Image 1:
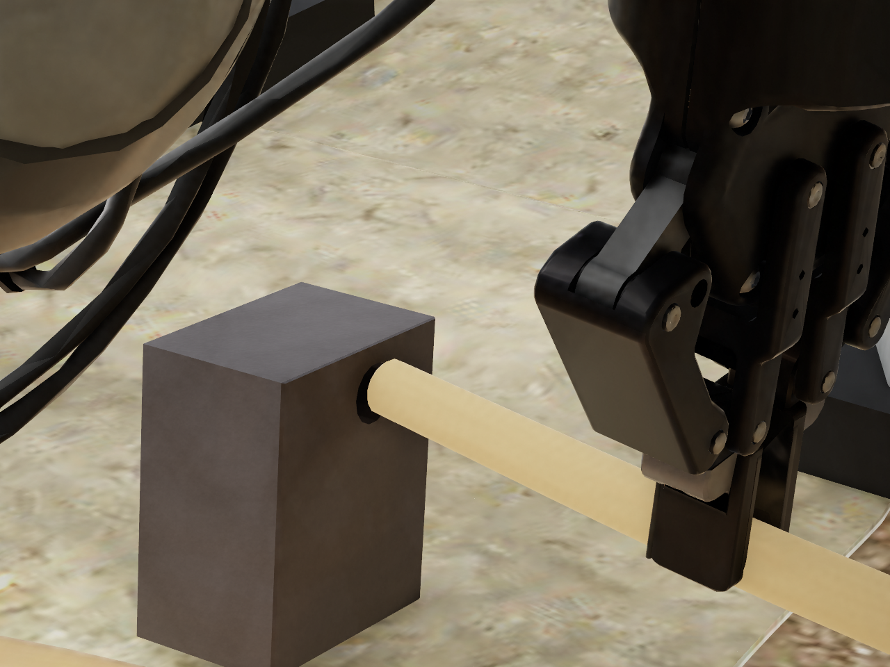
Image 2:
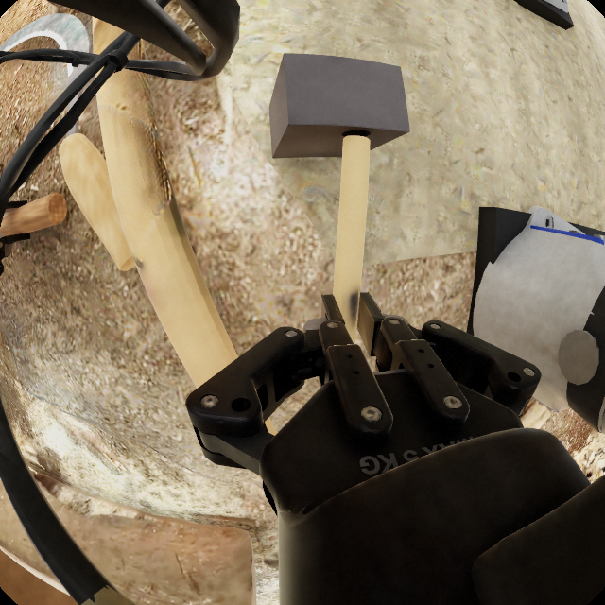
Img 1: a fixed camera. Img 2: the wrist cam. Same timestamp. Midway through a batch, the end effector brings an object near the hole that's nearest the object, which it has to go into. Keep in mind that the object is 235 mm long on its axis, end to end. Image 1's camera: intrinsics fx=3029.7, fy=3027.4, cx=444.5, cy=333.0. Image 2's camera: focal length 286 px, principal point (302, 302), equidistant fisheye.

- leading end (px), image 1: (382, 384)
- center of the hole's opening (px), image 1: (374, 392)
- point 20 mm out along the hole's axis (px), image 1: (444, 412)
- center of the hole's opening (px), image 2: (356, 133)
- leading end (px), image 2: (356, 137)
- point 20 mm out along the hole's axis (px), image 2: (359, 169)
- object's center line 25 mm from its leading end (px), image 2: (356, 183)
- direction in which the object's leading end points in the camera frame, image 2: [-0.01, -0.92, -0.39]
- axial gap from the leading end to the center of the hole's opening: 2.9 mm
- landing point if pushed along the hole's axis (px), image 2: (356, 132)
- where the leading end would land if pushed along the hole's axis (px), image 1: (372, 381)

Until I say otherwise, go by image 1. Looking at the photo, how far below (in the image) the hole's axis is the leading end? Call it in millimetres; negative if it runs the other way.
-2.5

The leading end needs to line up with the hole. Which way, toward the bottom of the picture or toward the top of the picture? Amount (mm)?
2.5 mm down

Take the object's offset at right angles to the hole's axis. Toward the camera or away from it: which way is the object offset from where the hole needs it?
Toward

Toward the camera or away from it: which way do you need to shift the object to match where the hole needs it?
Away
